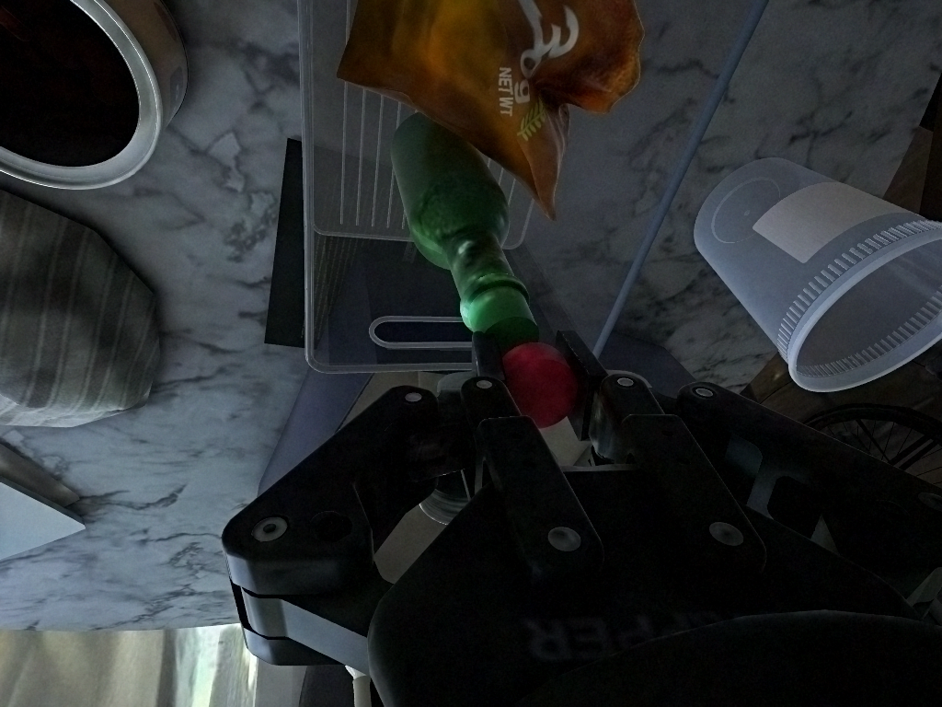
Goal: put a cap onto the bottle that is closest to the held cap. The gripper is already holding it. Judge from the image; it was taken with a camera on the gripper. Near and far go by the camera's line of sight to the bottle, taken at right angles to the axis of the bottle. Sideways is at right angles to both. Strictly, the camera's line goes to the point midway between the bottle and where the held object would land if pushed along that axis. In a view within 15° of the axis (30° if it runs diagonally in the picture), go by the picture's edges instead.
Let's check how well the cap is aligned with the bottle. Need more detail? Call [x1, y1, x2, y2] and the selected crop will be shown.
[410, 280, 580, 450]
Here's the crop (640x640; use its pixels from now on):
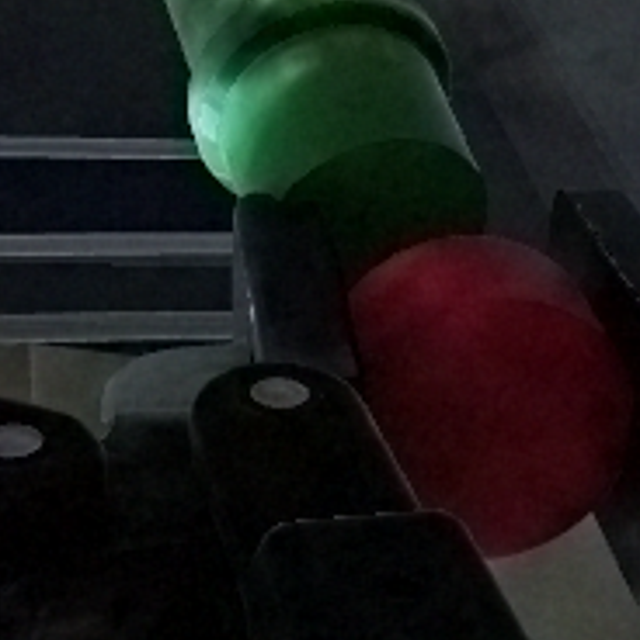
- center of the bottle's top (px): (376, 231)
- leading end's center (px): (456, 361)
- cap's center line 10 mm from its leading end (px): (482, 418)
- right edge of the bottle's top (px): (486, 185)
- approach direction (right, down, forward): [-0.22, -0.66, 0.72]
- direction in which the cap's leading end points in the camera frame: [-0.10, -0.42, 0.90]
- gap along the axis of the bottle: 15.3 mm
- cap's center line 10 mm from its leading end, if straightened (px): (493, 446)
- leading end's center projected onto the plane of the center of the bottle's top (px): (405, 245)
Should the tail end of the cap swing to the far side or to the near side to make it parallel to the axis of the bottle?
far side
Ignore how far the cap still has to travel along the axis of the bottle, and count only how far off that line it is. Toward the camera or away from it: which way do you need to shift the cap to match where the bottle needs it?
Toward
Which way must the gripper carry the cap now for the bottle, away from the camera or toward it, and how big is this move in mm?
Toward the camera, 3.1 mm.
